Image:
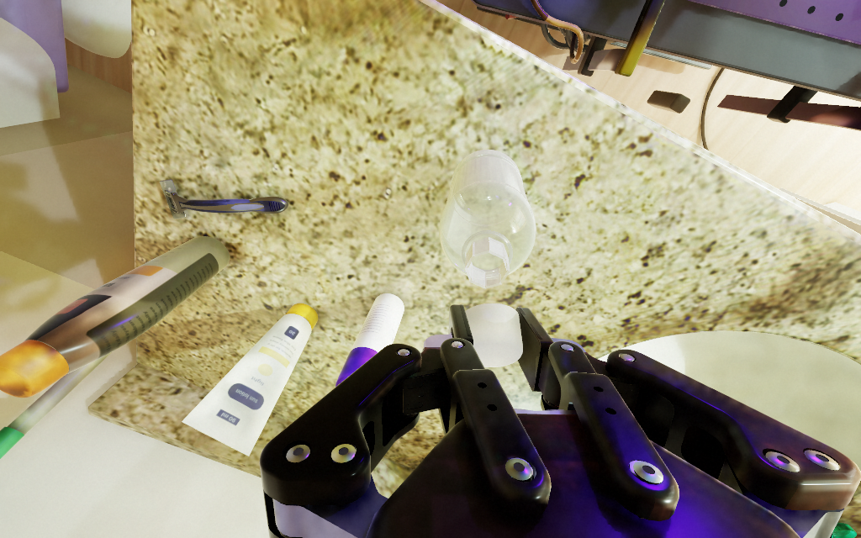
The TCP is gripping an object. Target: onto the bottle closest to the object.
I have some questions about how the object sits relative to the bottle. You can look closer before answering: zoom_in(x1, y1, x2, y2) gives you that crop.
zoom_in(450, 230, 600, 380)
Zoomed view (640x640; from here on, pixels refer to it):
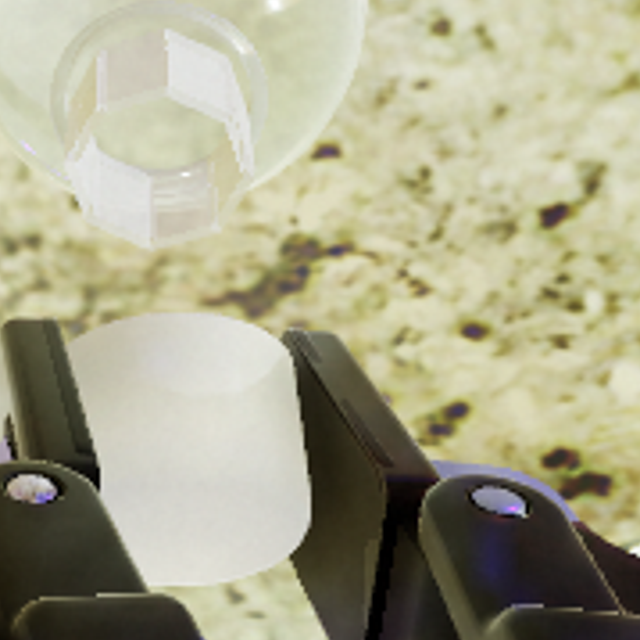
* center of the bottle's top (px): (159, 170)
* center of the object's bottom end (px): (168, 379)
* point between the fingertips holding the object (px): (160, 400)
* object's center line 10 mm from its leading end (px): (175, 459)
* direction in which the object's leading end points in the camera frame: [0.03, -0.78, 0.62]
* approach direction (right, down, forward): [0.12, -0.50, 0.86]
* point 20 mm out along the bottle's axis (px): (161, 263)
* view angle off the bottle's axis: 30°
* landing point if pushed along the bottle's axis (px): (165, 273)
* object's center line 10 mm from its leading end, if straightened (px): (170, 437)
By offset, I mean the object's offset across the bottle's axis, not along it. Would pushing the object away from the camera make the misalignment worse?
Yes
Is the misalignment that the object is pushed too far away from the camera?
Yes
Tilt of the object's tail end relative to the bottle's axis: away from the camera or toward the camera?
away
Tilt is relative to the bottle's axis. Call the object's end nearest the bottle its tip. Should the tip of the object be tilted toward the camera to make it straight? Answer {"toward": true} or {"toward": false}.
{"toward": false}
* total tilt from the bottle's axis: 22°
